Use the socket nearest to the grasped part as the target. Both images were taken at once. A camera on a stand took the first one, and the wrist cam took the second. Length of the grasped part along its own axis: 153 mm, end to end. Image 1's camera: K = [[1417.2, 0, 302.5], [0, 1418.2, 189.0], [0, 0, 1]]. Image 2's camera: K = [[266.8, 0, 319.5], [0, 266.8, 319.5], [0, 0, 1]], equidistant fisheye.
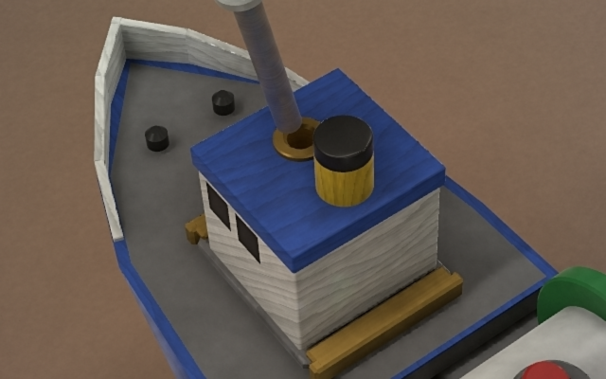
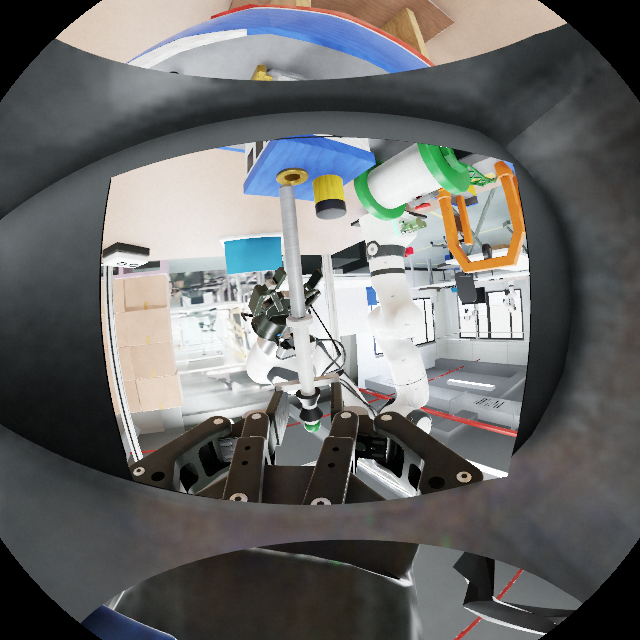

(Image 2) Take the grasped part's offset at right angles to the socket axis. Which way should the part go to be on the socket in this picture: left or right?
right
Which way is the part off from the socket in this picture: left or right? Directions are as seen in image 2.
left
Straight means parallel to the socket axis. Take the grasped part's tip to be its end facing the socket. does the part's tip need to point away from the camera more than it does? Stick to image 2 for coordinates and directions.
yes
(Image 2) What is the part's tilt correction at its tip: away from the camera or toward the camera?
The tip needs 16° away from the camera.
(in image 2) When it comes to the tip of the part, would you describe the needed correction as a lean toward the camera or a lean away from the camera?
Away
